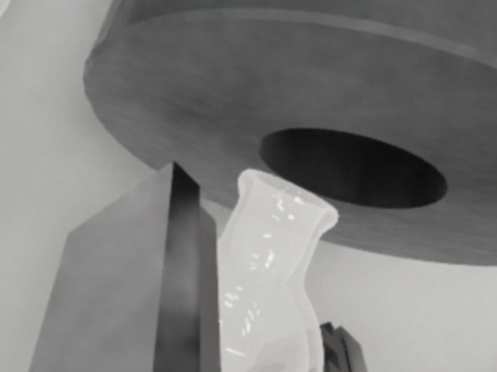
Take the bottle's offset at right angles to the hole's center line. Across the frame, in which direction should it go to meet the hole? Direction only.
right

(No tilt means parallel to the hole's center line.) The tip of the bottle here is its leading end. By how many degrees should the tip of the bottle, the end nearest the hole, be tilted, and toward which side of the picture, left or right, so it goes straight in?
10° to the left

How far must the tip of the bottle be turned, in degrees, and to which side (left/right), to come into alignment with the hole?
10 degrees, left

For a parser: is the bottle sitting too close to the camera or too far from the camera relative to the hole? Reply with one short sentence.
It is too close to the camera.

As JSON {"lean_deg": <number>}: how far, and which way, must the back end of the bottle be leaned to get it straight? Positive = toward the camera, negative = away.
{"lean_deg": 11}
